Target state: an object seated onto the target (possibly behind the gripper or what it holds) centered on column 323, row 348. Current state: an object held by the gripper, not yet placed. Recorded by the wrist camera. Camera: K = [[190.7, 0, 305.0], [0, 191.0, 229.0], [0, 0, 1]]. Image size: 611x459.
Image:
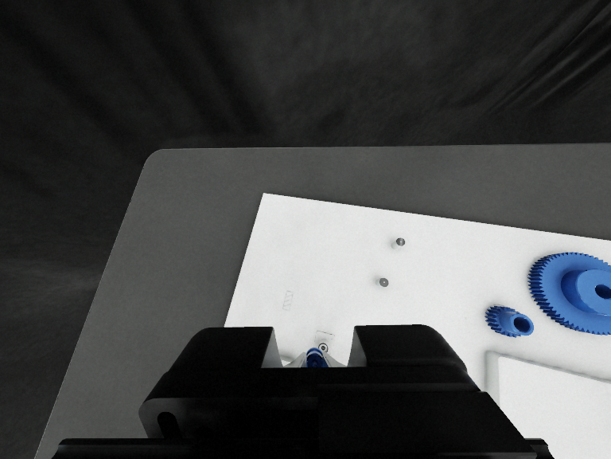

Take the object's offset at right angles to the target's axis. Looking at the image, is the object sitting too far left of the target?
Yes
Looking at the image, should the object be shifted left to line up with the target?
No
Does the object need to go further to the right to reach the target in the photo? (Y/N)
Y
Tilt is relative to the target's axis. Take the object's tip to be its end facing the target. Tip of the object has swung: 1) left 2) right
1
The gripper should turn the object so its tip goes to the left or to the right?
So the tip goes to the right.
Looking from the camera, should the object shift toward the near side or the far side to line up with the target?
Near side
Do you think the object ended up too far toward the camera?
No
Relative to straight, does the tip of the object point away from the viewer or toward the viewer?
away
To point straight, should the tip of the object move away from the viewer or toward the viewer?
toward
